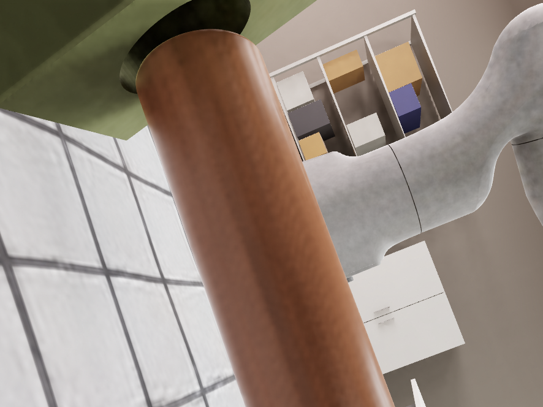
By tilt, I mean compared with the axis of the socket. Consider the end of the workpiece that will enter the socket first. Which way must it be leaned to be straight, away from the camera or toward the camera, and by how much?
Toward the camera, 18.4°

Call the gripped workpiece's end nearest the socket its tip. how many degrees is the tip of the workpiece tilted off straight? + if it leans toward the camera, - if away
-18.4°

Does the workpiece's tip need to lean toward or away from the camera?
It needs to lean toward the camera.

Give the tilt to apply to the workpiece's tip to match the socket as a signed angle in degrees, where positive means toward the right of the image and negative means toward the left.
-14.0°

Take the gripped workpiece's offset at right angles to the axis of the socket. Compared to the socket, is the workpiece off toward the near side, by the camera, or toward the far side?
Toward the far side, 3.1 mm.

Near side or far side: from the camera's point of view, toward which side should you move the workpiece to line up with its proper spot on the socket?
Near side

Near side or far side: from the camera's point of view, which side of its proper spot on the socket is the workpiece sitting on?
Far side

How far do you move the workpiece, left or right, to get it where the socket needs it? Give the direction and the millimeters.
1.0 mm right
